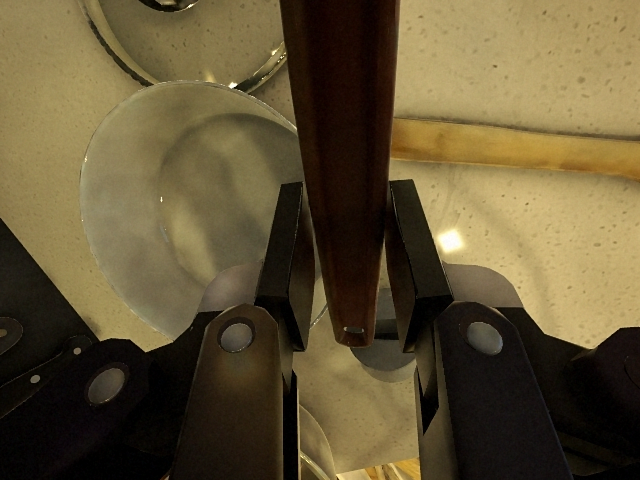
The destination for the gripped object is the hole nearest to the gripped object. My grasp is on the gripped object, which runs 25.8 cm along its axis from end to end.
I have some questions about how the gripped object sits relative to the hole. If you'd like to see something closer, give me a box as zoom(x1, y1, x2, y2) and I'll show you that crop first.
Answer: zoom(260, 250, 440, 430)
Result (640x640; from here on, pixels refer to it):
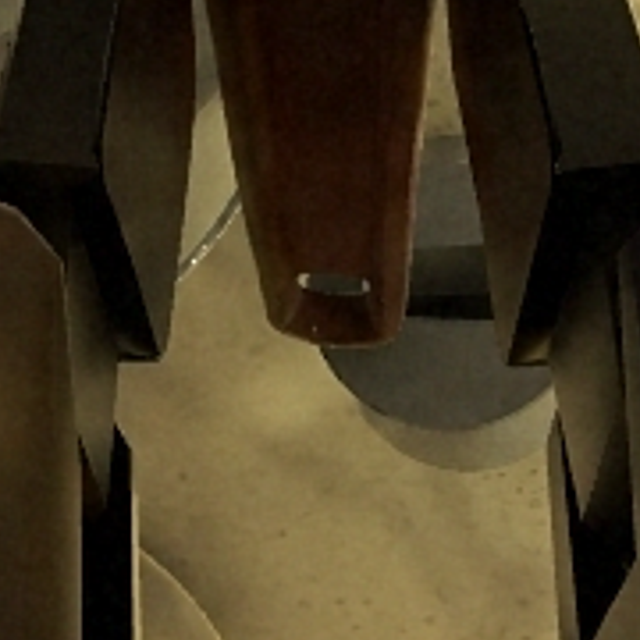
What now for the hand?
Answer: Swing the gripped object's rear end 10 deg left and 4 deg farther from the camera, pivoting on its leading end. Shift the gripped object 18 mm right and 5 mm farther from the camera. Then guide it straight in.
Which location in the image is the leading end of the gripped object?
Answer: (335, 326)
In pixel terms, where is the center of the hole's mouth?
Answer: (441, 284)
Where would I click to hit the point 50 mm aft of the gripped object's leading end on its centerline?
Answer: (331, 184)
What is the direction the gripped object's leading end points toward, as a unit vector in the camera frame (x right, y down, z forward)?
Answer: [0.10, 0.61, 0.79]
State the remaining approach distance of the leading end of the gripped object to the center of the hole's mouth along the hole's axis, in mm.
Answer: 14 mm
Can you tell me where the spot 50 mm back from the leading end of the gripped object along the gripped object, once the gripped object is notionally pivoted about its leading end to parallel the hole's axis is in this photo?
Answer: (254, 187)
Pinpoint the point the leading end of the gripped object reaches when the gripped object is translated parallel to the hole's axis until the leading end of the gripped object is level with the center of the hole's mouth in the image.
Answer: (352, 355)
